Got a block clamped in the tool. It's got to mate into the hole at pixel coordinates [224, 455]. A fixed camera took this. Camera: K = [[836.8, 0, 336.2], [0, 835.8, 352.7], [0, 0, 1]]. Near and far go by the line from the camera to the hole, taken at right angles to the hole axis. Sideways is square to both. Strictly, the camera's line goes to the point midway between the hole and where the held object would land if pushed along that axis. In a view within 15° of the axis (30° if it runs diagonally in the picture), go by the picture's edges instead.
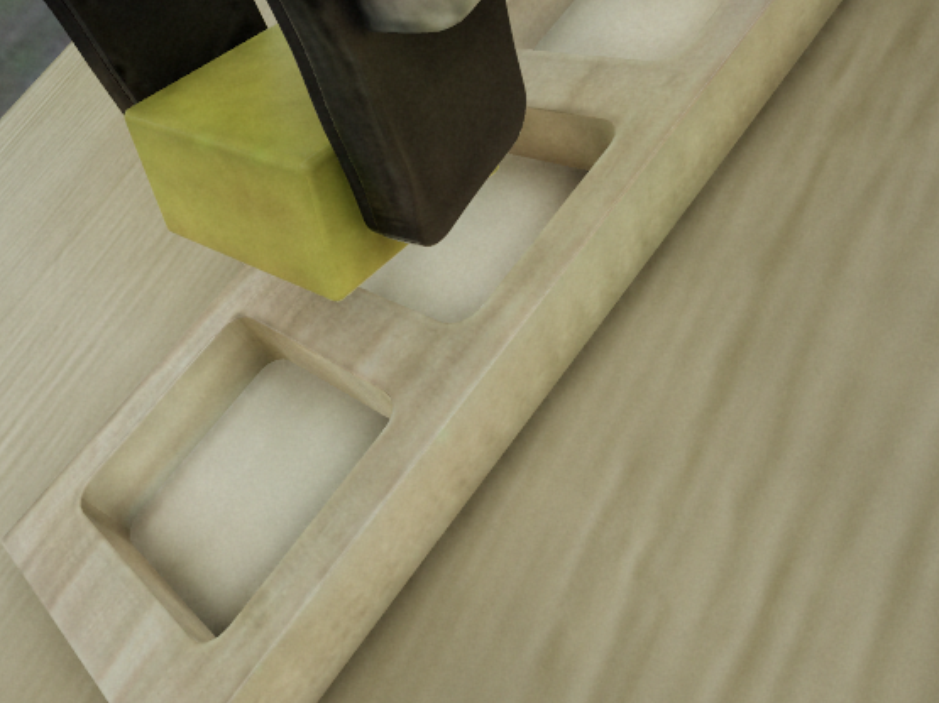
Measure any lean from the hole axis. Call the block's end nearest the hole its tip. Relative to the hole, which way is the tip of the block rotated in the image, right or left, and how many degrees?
Left, 18.5 degrees

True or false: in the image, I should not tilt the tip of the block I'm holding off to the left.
True

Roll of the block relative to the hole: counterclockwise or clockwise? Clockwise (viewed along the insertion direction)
counterclockwise

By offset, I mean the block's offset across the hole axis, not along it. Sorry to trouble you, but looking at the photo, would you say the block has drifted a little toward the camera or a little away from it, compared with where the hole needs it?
away

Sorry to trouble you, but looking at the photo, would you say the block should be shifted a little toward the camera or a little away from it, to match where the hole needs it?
toward

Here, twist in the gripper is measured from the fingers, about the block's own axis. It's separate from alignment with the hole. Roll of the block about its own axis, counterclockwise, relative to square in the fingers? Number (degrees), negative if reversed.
-1.5
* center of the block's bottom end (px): (331, 203)
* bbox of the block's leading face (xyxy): [166, 126, 503, 308]
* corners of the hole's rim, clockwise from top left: (238, 309), (407, 403), (204, 655), (70, 499)
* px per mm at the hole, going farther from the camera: 4.9
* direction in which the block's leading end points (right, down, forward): [0.20, 0.74, 0.65]
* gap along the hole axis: 18.2 mm
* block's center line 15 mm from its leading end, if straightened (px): (269, 113)
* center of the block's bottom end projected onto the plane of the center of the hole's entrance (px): (392, 291)
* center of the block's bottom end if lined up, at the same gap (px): (141, 383)
